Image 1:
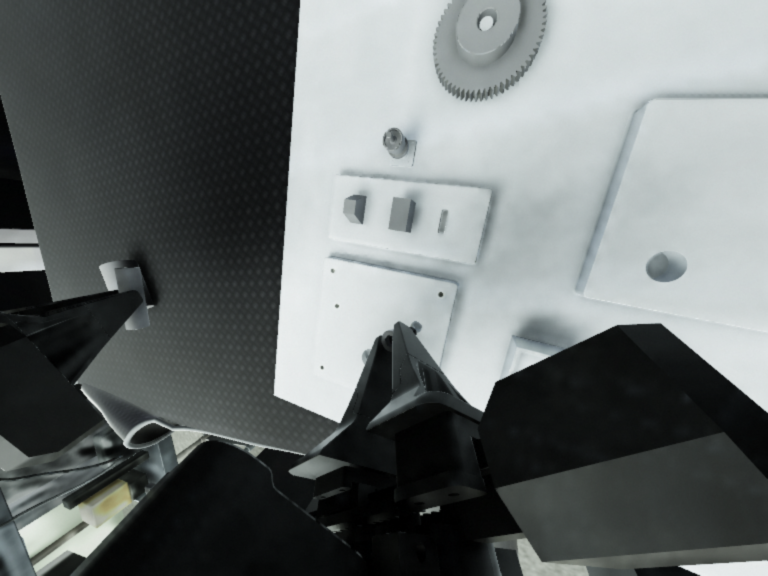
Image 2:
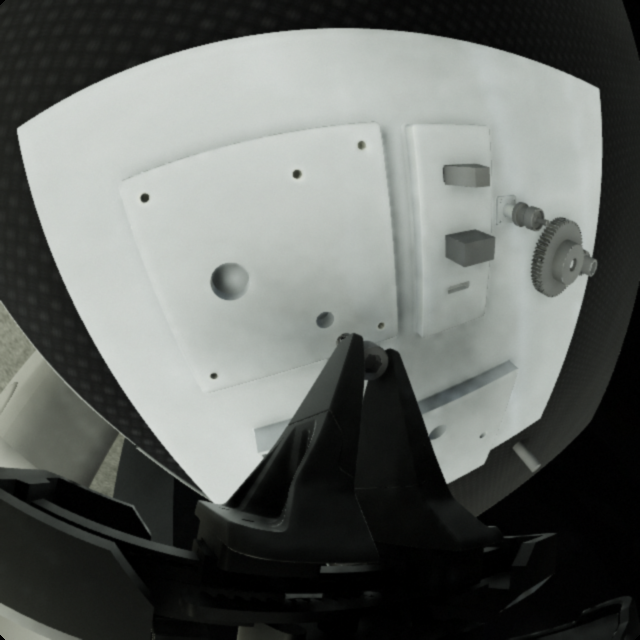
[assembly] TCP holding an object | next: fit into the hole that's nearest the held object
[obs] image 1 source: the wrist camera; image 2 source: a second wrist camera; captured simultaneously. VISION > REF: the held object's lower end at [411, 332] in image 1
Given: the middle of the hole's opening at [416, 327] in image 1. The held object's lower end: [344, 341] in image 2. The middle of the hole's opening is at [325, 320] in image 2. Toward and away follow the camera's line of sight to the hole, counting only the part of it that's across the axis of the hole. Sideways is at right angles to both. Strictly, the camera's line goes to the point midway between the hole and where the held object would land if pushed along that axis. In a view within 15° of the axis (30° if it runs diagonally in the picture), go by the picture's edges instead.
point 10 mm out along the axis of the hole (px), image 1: [413, 331]
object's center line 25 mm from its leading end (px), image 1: [392, 340]
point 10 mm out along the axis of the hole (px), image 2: [331, 330]
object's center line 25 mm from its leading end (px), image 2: [369, 361]
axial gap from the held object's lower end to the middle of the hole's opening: 21 mm
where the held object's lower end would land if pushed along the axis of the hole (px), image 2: [330, 319]
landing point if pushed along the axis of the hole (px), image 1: [417, 323]

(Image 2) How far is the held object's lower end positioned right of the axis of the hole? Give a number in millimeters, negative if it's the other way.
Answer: 2

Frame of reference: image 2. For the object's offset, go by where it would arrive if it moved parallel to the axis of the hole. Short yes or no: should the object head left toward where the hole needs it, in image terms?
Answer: Yes

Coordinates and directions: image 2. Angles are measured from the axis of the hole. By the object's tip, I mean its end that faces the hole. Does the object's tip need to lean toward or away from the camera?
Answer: It needs to lean toward the camera.

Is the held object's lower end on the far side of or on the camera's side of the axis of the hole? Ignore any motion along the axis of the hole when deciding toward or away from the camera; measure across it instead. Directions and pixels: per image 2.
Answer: far side

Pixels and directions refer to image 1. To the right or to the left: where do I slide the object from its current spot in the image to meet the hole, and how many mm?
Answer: To the left, 1 mm

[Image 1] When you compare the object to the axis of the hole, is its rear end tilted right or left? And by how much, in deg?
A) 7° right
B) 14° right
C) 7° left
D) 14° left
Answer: D

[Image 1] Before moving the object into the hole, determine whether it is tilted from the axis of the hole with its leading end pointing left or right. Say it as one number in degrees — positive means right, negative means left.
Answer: 14
